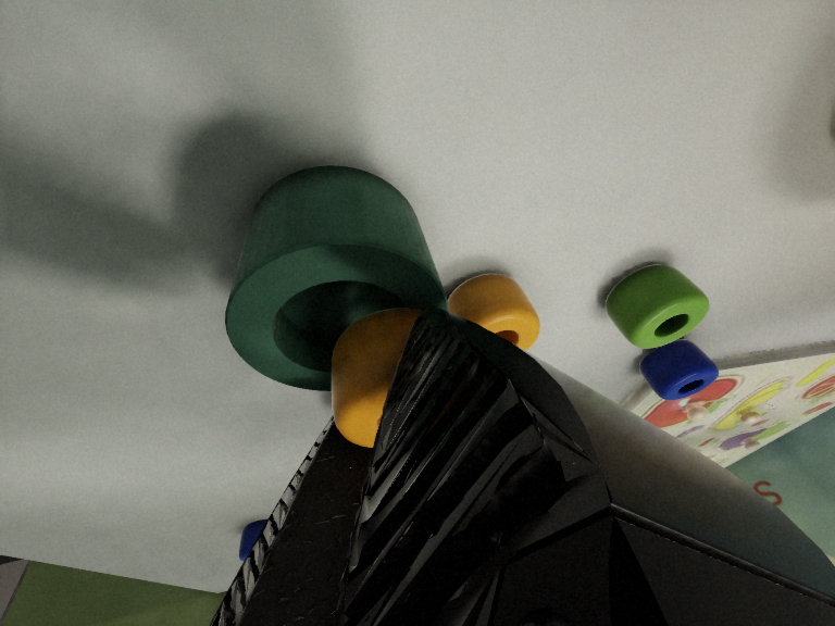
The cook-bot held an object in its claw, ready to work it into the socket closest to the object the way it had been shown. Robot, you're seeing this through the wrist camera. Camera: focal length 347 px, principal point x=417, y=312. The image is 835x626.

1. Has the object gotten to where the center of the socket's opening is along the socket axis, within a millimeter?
yes
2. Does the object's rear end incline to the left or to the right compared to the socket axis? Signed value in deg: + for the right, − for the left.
-1
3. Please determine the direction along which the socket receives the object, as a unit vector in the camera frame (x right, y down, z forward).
[-0.19, -0.71, 0.68]
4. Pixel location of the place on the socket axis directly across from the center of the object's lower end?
x=345, y=333
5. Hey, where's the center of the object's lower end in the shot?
x=393, y=345
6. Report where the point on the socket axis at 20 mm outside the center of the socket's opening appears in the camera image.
x=351, y=418
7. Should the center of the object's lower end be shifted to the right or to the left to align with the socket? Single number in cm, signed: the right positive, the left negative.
-1.0
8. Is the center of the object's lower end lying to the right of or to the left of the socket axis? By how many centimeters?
right, 1.0 cm
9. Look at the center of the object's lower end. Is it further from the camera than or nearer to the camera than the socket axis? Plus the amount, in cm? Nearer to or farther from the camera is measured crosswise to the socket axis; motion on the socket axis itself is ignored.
further, 0.6 cm
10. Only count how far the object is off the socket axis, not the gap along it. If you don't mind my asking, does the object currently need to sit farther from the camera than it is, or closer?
closer
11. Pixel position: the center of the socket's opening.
x=345, y=332
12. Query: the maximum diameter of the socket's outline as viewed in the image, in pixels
139 px
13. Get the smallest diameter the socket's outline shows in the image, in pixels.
92 px
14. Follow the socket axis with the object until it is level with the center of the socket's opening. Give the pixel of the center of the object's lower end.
x=393, y=344
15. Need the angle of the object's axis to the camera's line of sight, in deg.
52°
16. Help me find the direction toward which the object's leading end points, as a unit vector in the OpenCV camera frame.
[-0.18, -0.72, 0.67]
